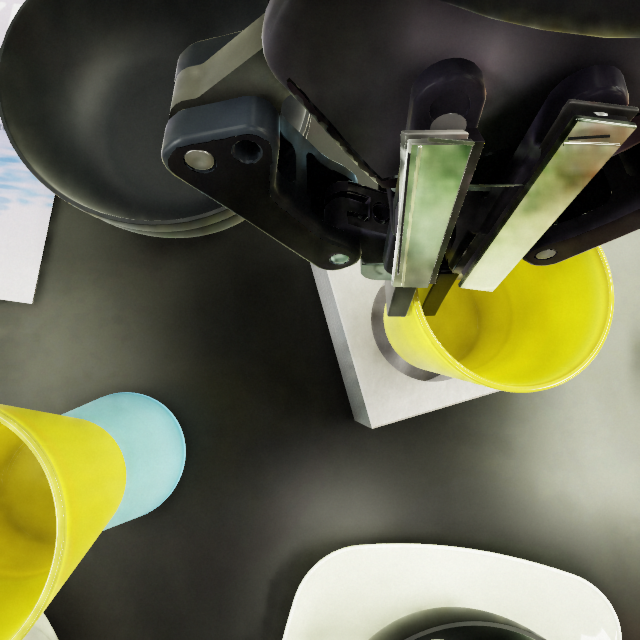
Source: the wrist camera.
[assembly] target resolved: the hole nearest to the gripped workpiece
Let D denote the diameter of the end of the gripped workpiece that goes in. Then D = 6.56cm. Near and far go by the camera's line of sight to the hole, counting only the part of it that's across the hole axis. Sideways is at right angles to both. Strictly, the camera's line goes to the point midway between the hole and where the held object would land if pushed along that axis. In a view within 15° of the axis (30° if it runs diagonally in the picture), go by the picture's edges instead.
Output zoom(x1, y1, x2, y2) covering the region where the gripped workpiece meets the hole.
zoom(360, 240, 590, 470)
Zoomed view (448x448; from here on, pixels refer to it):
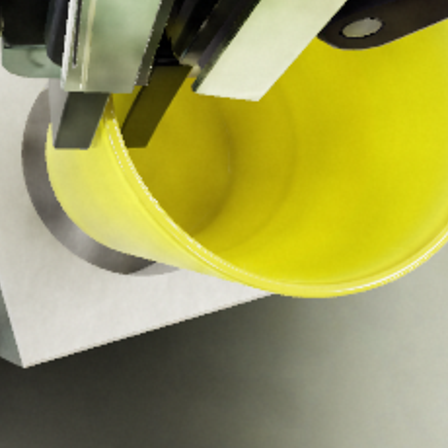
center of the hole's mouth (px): (138, 157)
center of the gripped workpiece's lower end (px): (140, 156)
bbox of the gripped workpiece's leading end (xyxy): [45, 62, 234, 254]
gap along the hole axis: 2.0 mm
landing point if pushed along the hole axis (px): (138, 157)
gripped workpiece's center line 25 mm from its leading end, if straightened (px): (172, 142)
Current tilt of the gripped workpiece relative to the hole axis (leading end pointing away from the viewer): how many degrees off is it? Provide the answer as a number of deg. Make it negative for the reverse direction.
-3
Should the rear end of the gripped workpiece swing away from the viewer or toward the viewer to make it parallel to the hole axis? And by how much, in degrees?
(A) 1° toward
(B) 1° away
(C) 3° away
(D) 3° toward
D
